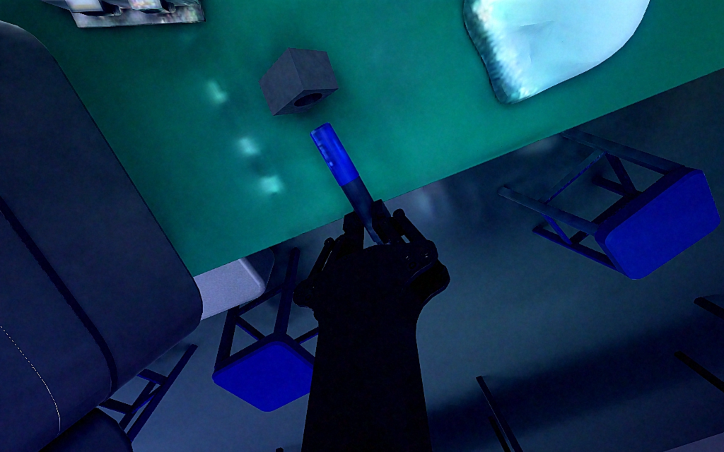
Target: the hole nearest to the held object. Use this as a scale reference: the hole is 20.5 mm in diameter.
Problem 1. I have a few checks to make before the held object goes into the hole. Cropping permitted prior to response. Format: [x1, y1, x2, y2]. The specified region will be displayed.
[220, 60, 390, 230]
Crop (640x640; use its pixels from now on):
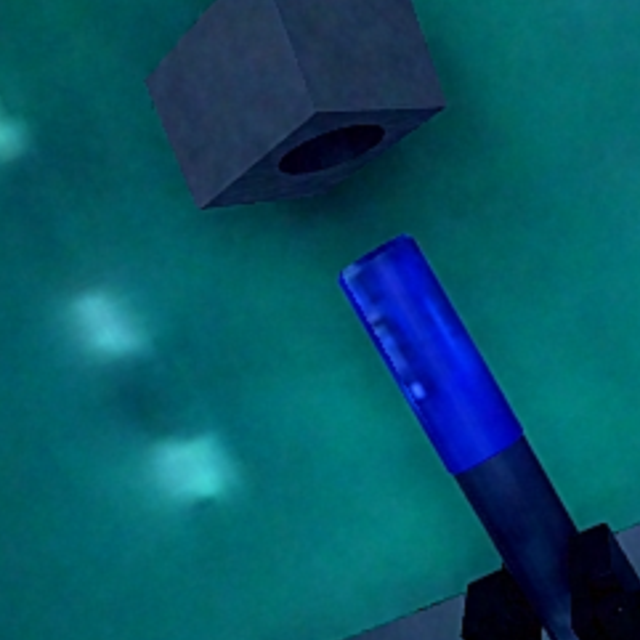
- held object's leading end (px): [372, 253]
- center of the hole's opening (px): [331, 150]
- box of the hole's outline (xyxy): [278, 124, 384, 174]
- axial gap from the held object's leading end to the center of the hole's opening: 19.4 mm
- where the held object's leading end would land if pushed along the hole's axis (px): [332, 146]
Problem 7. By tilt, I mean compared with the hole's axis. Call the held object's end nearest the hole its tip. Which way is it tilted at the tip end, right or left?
left
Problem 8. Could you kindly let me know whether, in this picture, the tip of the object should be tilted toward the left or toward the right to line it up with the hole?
The tip should be tilted toward the right.
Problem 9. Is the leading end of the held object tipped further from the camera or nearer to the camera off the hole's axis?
nearer
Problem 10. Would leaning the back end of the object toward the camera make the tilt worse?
No
